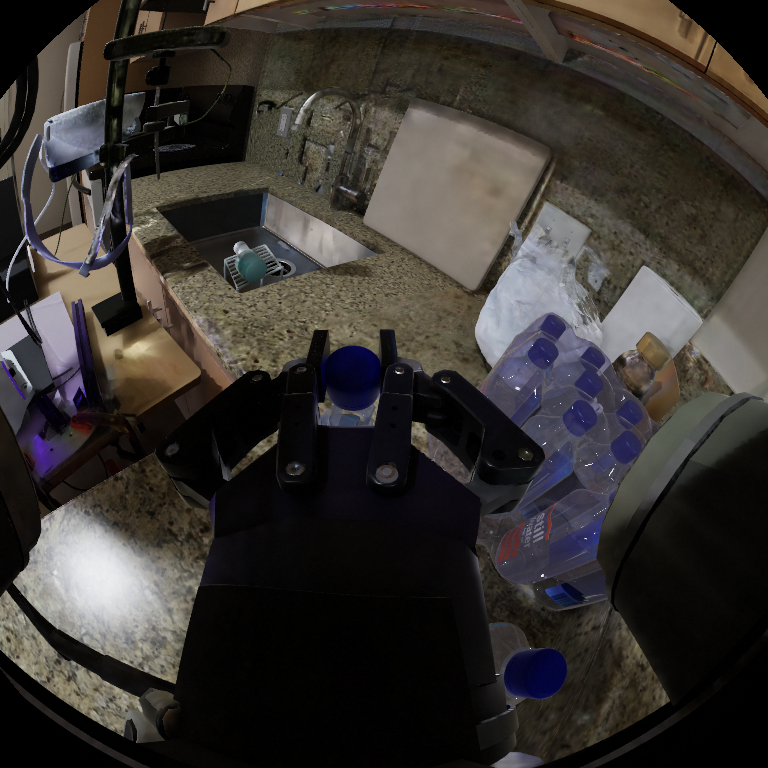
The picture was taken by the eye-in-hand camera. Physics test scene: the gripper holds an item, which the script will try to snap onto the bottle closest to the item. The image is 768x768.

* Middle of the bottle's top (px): [355, 404]
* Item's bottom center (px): [353, 387]
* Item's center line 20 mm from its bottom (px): [352, 365]
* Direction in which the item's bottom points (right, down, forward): [-0.07, 0.55, 0.83]
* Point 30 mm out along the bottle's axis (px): [368, 368]
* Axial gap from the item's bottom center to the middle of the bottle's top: 12.2 mm
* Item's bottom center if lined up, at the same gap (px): [360, 391]
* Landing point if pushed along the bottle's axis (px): [348, 401]
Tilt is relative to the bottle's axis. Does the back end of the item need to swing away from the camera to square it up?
Yes
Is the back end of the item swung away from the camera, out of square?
No
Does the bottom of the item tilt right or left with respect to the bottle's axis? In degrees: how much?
Right, 10.1 degrees
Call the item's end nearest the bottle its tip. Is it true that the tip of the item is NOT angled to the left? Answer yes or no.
yes
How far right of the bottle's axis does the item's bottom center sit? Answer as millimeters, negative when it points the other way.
-4.2
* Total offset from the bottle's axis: 4.3 mm
